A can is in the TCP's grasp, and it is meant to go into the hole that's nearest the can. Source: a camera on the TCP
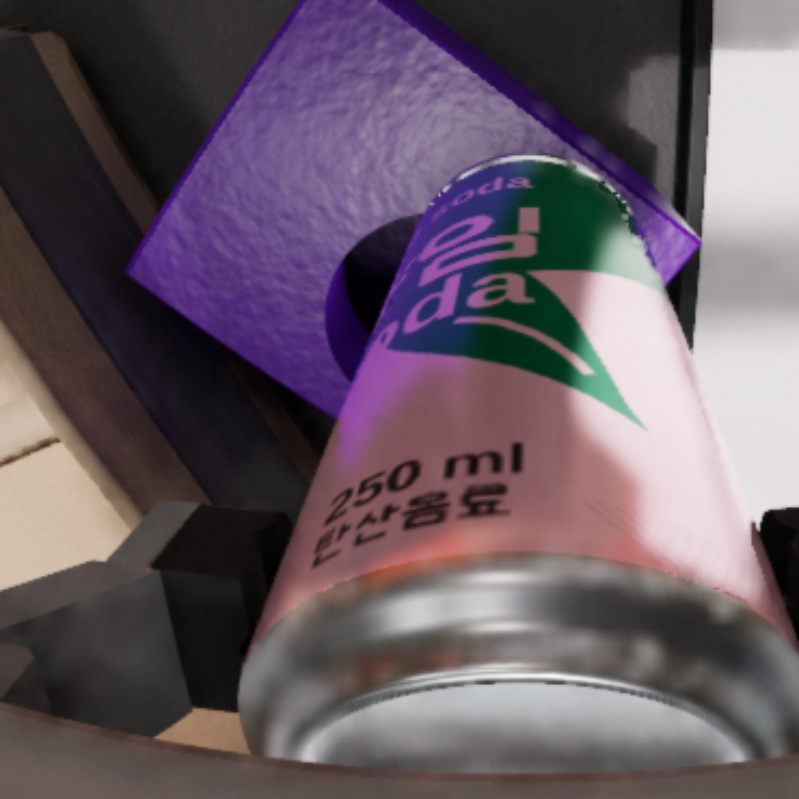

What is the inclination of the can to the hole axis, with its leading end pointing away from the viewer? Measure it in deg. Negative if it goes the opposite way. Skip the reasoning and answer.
-1
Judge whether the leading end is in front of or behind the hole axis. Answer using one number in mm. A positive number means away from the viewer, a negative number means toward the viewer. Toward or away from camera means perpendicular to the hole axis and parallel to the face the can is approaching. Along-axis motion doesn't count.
-17.8
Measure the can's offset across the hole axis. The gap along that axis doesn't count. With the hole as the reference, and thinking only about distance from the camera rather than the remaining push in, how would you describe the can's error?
Closer to the camera than the target
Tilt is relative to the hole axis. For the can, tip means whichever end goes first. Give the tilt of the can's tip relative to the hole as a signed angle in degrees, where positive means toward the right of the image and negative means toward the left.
+4°
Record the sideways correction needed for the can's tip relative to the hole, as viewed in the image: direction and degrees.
Left, 4°
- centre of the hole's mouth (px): (438, 323)
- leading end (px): (528, 265)
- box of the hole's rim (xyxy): [324, 213, 552, 422]
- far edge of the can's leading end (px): (531, 368)
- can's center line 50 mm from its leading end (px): (527, 371)
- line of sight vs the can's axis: 21°
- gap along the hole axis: 10.9 mm
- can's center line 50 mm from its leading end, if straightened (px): (549, 365)
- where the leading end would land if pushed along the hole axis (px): (525, 249)
